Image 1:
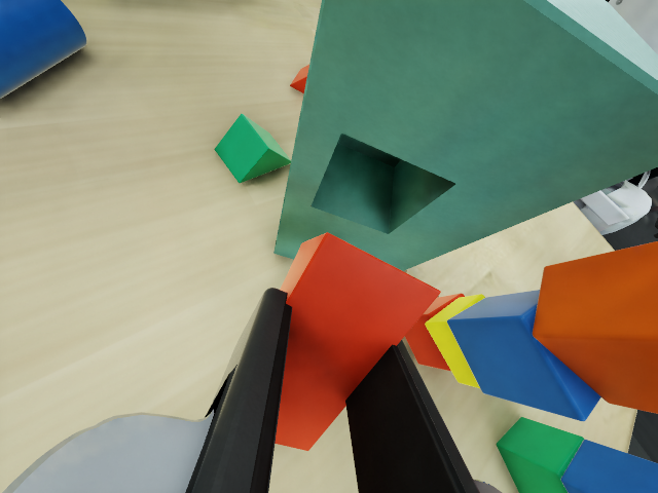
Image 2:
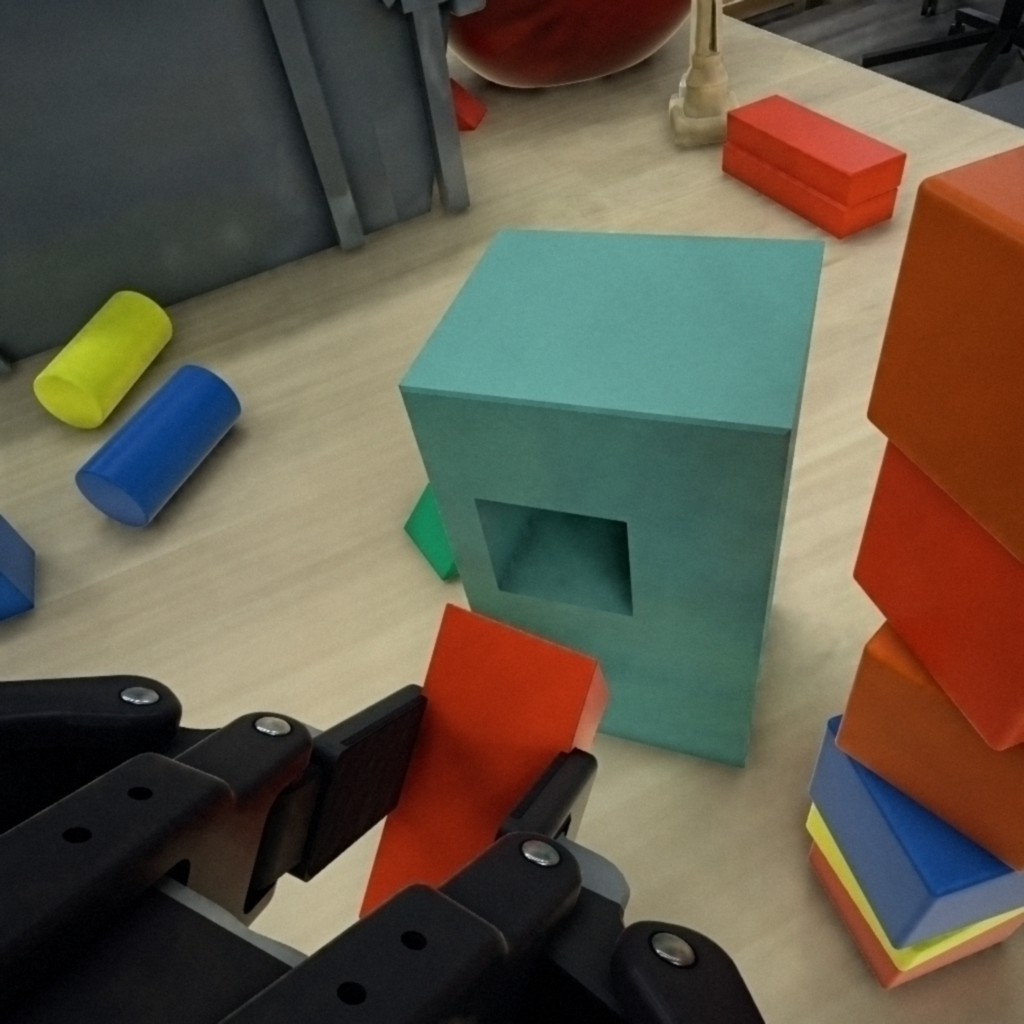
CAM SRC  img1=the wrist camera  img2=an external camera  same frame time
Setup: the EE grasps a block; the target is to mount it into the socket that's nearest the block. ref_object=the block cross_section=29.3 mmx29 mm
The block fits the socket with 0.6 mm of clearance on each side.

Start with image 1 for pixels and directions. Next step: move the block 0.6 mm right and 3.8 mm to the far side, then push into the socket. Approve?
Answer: Not yet. That move goes the wrong way. Swing the block's rear end 14 degrees right and 13 degrees to the near side, pivoting on its leading end. Roll it 5 degrees counterclockwise, as seen from its rear end. Shift the block 0.6 mm right and 3.8 mm to the near side. Then slide it straight in.
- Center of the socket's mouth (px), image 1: (371, 197)
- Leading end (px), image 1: (359, 262)
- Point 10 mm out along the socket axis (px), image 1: (367, 225)
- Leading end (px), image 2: (532, 650)
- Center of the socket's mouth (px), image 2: (556, 559)
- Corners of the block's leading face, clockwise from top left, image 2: (446, 601), (598, 659), (610, 694), (481, 643)
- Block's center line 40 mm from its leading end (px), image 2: (444, 859)
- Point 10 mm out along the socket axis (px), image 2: (541, 598)
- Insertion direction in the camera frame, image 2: [0.33, -0.73, 0.60]
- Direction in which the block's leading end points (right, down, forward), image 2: [0.40, -0.86, 0.31]
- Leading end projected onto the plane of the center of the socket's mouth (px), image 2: (562, 571)
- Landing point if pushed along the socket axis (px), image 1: (367, 204)
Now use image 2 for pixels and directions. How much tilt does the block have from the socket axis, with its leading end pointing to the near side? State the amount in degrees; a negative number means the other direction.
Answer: 19
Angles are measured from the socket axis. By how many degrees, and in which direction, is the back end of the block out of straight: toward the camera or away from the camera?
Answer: 19°, away from the camera
